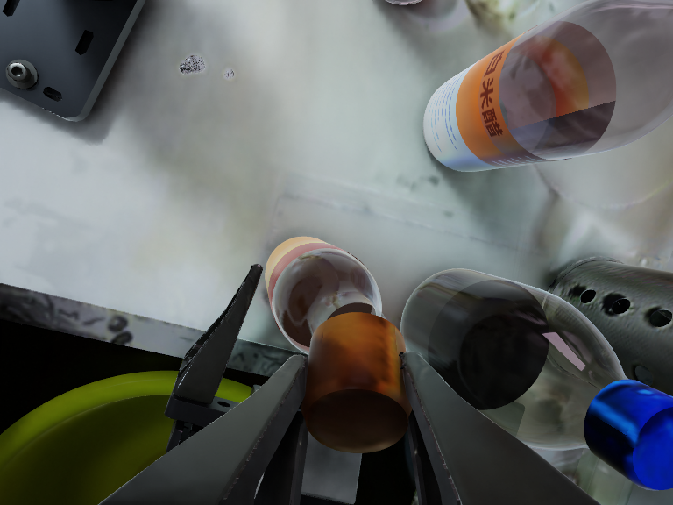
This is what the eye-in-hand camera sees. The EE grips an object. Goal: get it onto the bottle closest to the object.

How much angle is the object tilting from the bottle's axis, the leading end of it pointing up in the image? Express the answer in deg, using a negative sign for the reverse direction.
+27
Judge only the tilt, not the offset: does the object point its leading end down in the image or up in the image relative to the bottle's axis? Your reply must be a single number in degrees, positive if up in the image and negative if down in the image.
+27
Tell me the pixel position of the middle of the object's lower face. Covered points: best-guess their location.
[357, 348]
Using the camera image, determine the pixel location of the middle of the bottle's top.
[356, 338]
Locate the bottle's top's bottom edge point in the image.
[356, 373]
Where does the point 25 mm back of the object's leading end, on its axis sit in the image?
[356, 412]
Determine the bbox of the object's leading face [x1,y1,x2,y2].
[310, 312, 405, 380]
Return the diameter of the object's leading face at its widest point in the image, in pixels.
95 px
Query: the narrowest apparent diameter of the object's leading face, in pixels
68 px
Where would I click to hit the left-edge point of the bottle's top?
[320, 340]
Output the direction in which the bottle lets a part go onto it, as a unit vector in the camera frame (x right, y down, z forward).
[-0.20, -0.11, 0.97]
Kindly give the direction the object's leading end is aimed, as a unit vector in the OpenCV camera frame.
[0.05, -0.54, 0.84]
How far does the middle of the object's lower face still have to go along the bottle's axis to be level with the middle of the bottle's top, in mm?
9.9 mm
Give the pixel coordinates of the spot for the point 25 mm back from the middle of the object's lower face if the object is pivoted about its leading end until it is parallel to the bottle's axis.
[379, 377]
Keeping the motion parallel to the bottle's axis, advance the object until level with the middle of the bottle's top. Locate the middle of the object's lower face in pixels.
[350, 339]
